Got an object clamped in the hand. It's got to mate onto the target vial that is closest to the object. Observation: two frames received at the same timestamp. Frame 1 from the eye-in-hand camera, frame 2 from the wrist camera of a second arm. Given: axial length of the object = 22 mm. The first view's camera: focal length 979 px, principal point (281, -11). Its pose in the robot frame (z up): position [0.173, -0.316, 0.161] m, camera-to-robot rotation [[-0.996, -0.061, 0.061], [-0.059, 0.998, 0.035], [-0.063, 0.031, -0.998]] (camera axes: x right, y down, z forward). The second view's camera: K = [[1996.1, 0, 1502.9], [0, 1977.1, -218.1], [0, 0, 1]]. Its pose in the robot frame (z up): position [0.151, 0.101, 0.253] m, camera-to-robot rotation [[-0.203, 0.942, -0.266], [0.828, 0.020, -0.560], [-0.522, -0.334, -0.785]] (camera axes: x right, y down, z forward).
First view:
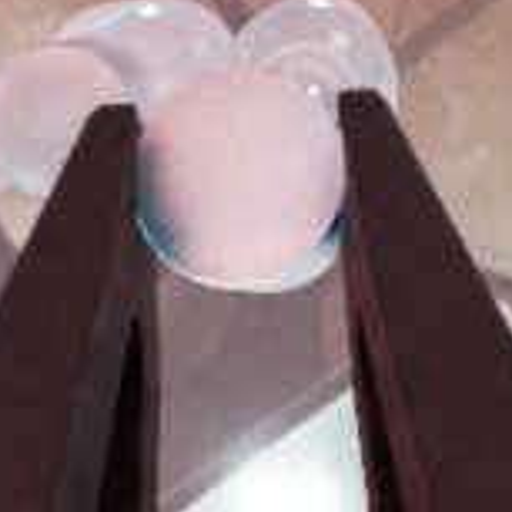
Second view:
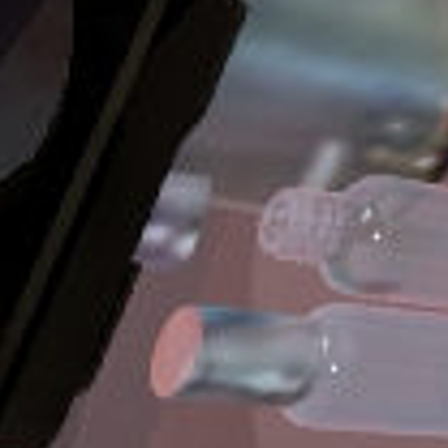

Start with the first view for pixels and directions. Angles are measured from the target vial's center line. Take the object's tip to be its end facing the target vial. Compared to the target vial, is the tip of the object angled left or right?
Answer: Right.

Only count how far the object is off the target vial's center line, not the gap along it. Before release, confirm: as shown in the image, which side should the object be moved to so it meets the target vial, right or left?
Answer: Right

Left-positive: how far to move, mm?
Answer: -3 mm

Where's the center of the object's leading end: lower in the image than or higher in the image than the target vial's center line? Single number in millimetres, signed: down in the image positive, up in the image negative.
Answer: 6

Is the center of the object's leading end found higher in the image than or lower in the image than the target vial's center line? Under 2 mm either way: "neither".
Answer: lower

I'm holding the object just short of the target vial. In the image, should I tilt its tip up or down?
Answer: Up

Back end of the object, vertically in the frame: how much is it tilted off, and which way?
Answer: 20°, up
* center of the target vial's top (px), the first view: (303, 109)
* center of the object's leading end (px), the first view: (267, 202)
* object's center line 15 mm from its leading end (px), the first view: (248, 182)
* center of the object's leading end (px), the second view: (196, 224)
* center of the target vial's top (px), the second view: (277, 220)
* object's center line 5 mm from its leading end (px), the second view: (164, 220)
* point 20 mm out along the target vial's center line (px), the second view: (166, 203)
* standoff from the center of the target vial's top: 17 mm
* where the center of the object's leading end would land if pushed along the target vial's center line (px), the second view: (290, 238)
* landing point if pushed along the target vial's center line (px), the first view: (279, 165)
